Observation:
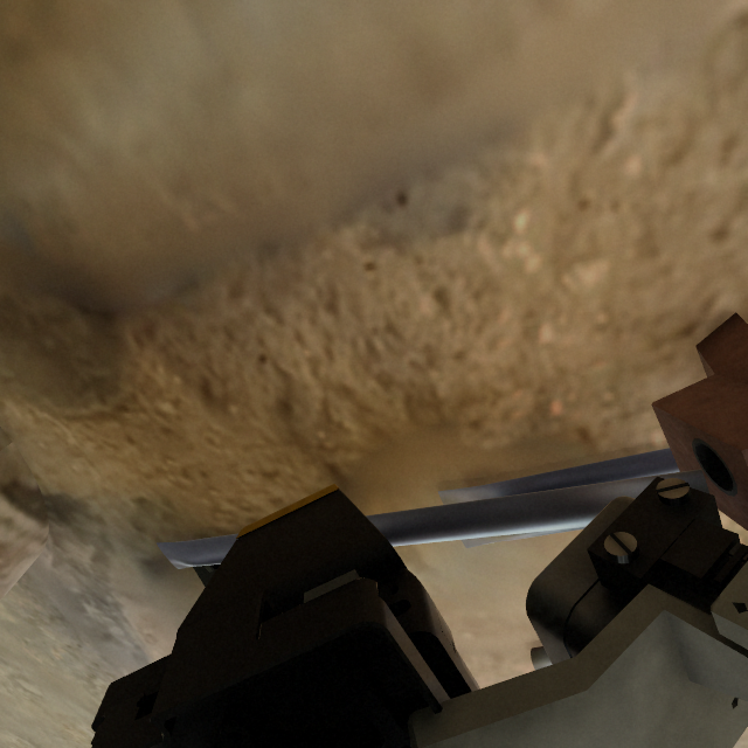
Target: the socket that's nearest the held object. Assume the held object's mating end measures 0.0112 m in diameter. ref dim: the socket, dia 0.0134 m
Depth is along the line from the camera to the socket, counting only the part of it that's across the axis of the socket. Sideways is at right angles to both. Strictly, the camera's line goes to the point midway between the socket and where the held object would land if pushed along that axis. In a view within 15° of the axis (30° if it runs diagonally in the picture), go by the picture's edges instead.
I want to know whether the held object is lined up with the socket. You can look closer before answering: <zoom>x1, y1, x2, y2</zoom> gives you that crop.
<zoom>508, 410, 748, 650</zoom>
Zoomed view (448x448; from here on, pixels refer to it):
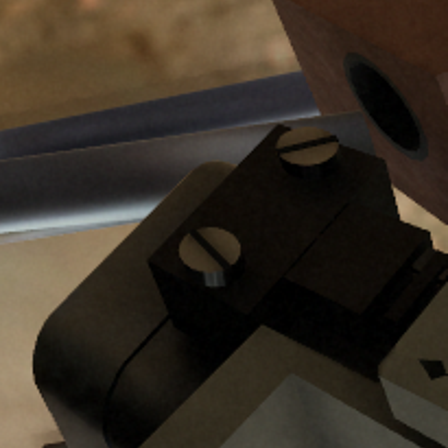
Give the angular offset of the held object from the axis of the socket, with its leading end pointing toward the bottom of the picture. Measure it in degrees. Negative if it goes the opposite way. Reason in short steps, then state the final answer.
Leading end at x=373, y=151
30 mm back along its center line: x=146, y=178
If it were straight, that would be at x=169, y=238
The difference has a component of 64.9 px toward the top of the picture
At about 7.45 px/mm, that's 64.9 / 7.45 = 8.7 mm
Its tail end leans asin(8.7 / 30) = 17° that way, so its leading end points toward the bottom of the picture
=> 17
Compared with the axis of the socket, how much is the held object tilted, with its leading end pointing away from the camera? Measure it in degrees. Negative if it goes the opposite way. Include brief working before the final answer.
If it were straight, the held object would be seen about 73° from end-on
It's seen about 88° from end-on
Its tail end leans 88 - 73 = 15° further from the camera, so its leading end points nearer to the camera
=> -15
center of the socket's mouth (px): x=383, y=105
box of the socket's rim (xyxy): [350, 61, 420, 151]
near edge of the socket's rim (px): x=400, y=97
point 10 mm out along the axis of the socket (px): x=314, y=135
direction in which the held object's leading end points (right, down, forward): [0.85, -0.25, -0.47]
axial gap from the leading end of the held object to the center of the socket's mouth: 4.2 mm
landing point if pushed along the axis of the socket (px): x=403, y=138
